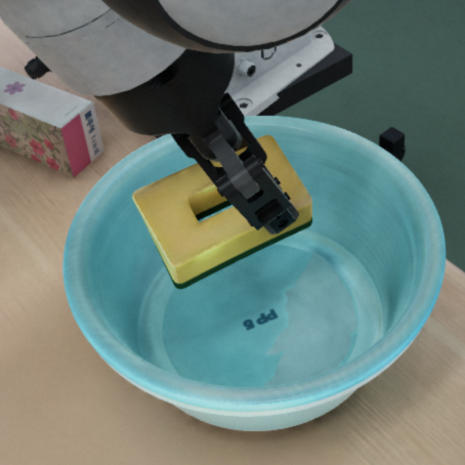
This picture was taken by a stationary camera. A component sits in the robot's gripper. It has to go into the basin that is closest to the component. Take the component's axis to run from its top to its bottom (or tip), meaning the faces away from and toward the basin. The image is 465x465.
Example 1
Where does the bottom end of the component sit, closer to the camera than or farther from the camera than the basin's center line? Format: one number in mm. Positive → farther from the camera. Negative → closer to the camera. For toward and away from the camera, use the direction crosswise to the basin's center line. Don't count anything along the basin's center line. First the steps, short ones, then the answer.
Bottom at [227, 220], basin at [253, 243]
Gap along the axis ≈ 10.1 mm
Pushed straight in, it lands at [228, 231]
Its miss has a component of 14.4 px farther from the camera
Scale that way ≈ 1.13 px/mm
Offset = 14.4 / 1.13 = 12.7 mm
Answer: 12.7

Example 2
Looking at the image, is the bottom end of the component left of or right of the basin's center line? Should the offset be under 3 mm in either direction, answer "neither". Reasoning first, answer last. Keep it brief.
Bottom at [227, 220], basin at [253, 243]
Gap along the axis ≈ 10.1 mm
Pushed straight in, it lands at [228, 231]
Its miss has a component of 24.0 px left
Scale that way ≈ 1.51 px/mm
Offset = 24.0 / 1.51 = 15.9 mm
Answer: Left

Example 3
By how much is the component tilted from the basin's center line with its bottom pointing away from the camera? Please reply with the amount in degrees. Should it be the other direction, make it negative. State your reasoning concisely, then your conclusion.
If it were straight, the component would be seen about 44° from end-on
It's seen about 36° from end-on
Its top leans 44 - 36 = 8° closer to the camera, so its bottom points farther from the camera
Answer: 8

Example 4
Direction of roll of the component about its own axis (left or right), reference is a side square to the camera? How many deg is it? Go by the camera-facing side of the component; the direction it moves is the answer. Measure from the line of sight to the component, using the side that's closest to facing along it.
15 degrees right

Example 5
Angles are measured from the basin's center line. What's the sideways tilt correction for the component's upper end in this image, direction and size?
Right, 3°

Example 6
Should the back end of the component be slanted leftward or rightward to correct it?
It should be slanted rightward.
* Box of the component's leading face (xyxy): [141, 158, 316, 292]
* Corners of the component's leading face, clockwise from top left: [141, 217], [270, 158], [316, 224], [177, 292]
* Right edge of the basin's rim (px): [415, 225]
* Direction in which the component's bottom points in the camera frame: [0.10, 0.70, 0.70]
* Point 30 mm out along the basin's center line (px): [250, 210]
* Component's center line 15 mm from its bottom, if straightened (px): [225, 204]
